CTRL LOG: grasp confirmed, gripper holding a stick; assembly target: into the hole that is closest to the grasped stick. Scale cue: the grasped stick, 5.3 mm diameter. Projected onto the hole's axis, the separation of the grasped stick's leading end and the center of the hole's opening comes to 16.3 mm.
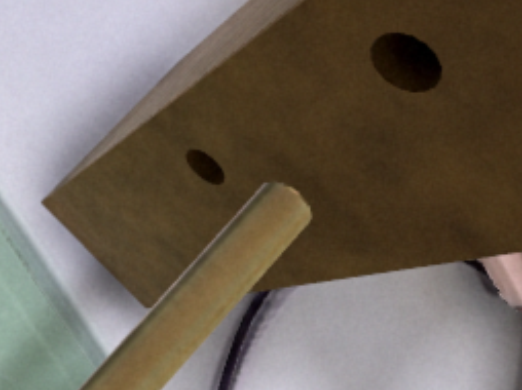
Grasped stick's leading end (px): [290, 198]
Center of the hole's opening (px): [405, 63]
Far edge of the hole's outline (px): [388, 82]
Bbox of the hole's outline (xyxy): [370, 32, 441, 92]
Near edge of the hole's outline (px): [423, 41]
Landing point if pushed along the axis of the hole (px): [389, 85]
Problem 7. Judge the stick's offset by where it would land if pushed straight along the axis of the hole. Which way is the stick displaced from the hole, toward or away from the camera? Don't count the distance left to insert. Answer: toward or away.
away
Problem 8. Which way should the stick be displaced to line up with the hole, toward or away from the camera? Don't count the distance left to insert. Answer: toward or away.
toward
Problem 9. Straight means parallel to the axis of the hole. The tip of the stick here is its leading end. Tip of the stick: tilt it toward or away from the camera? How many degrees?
Away, 4°
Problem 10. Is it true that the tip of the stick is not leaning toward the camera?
No
